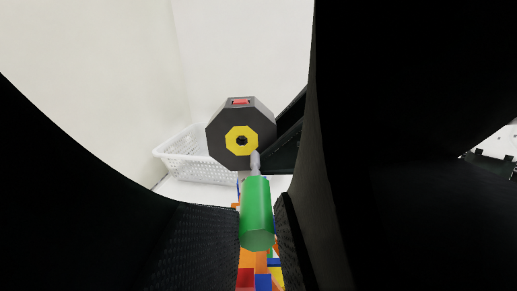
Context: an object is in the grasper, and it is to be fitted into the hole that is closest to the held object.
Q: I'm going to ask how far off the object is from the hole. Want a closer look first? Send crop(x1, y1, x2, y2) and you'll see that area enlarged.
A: crop(210, 120, 310, 220)
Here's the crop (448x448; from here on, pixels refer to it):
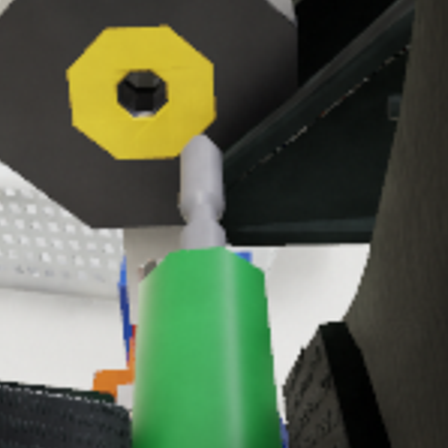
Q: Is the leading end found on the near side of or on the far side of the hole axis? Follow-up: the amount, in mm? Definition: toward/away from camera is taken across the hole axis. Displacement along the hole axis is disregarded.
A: 3.8 mm to the far side
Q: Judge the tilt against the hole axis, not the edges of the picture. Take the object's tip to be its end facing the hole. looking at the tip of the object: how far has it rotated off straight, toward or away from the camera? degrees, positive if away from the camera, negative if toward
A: -7°
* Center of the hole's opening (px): (142, 94)
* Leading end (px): (200, 142)
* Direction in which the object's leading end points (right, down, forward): [-0.03, -0.53, 0.85]
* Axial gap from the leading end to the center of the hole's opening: 7.7 mm
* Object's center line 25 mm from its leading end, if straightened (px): (201, 231)
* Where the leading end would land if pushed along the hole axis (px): (199, 119)
